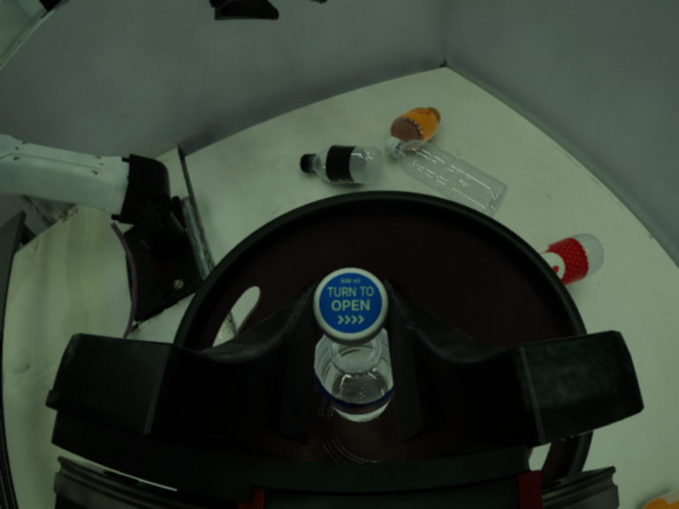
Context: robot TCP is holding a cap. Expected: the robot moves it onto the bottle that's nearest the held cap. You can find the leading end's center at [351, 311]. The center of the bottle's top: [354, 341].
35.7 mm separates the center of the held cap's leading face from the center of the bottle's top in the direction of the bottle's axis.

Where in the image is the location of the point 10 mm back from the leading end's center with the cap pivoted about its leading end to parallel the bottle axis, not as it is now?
[350, 301]
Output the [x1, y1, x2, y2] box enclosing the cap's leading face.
[316, 277, 387, 346]
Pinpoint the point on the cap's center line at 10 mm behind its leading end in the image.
[350, 305]
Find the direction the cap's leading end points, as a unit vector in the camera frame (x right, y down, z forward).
[0.06, 0.39, 0.92]
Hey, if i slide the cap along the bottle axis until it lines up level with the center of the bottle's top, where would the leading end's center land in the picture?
[354, 336]
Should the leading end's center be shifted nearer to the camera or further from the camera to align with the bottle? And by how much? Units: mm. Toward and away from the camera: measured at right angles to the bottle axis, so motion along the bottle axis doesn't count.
Nearer, 2.3 mm
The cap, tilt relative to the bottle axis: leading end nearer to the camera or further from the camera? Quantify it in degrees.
Further, 10.0°
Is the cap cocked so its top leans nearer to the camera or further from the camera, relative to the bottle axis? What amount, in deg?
Nearer, 10.0°
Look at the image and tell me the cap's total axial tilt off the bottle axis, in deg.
10.0°
